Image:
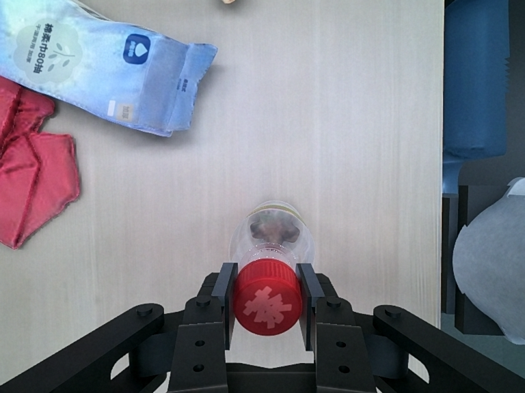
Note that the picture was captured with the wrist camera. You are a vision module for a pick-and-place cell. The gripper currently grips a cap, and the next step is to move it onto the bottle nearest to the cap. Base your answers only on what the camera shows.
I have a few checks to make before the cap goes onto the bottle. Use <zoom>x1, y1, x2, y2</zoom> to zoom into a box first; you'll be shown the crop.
<zoom>210, 240, 320, 350</zoom>
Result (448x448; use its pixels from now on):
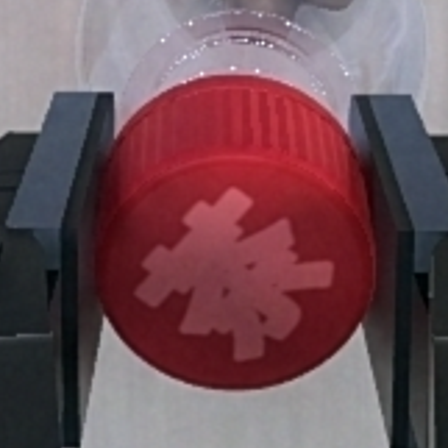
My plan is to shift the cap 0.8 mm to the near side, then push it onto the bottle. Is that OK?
Not yet. That move goes the wrong way. Swing the cap's rear end 5° left and 13° to the near side, pivoting on its leading end. Shift the cap 0.8 mm to the far side. Then slide it straight on.
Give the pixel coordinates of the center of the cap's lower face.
(232, 191)
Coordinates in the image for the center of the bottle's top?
(235, 167)
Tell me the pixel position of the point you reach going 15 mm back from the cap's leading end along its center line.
(234, 272)
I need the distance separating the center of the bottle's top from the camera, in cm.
16.2 cm
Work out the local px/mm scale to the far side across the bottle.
8.2
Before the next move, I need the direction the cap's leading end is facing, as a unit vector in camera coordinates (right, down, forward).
[0.00, -0.27, 0.96]
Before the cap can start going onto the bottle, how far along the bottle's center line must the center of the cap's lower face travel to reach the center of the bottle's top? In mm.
11.2 mm
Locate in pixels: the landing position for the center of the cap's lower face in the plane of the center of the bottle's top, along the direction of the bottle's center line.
(237, 161)
